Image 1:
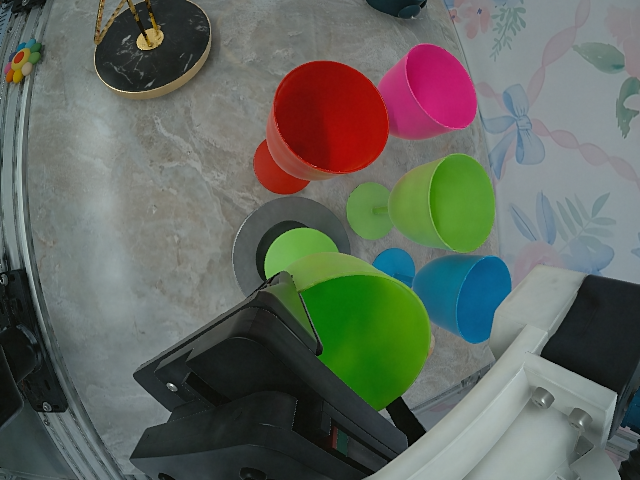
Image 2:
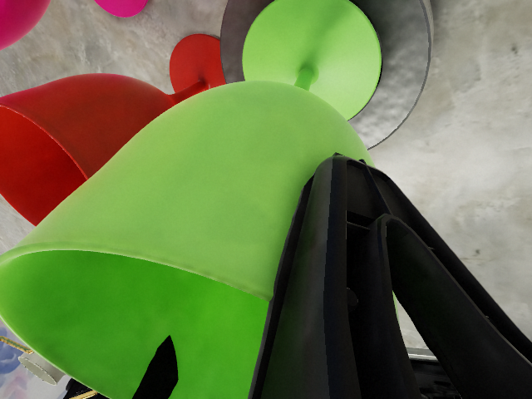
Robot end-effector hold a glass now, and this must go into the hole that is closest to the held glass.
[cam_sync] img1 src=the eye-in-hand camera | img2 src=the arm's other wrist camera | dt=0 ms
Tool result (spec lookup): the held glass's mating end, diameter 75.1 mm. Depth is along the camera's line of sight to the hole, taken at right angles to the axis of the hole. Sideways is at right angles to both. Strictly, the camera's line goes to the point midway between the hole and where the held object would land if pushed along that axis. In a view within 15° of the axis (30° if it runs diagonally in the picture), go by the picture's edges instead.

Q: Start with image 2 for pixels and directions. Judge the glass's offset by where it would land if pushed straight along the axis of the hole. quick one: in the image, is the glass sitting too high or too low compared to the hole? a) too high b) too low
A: a
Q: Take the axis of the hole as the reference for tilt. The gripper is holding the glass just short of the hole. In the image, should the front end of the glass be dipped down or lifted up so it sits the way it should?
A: down
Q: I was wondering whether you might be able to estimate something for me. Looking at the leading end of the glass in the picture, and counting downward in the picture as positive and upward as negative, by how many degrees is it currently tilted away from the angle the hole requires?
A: -5°
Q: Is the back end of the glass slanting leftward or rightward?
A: It slants rightward.
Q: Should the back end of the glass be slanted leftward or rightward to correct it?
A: It should be slanted leftward.
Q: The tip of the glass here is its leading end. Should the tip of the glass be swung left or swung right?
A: It should be swung right.
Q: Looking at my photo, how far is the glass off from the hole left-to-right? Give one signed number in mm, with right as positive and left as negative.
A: +3.8 mm
